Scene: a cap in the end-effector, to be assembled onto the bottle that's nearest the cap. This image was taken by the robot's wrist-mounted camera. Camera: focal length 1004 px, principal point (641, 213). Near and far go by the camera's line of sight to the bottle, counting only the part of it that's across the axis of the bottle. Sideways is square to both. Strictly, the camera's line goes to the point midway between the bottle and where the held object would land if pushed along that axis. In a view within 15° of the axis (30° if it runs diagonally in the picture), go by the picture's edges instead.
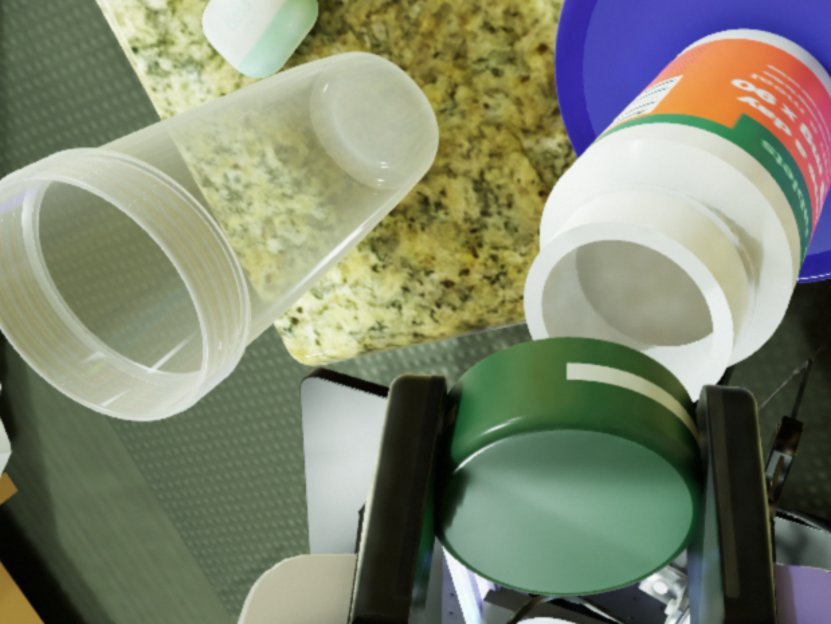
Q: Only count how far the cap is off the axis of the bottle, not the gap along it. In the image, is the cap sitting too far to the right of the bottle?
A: Yes

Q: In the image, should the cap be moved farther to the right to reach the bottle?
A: No

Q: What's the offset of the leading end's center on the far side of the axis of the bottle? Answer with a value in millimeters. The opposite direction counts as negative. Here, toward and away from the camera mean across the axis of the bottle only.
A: 2

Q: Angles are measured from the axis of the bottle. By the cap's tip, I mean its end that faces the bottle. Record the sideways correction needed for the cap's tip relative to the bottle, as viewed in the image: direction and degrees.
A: Right, 22°

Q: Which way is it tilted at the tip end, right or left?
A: left
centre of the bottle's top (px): (625, 321)
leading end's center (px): (569, 433)
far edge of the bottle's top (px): (581, 394)
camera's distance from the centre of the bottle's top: 17.3 cm
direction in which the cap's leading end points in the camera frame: [-0.05, -0.57, 0.82]
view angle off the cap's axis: 47°
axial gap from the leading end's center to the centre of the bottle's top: 28 mm
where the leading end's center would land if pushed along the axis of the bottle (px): (627, 335)
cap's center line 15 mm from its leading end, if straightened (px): (529, 499)
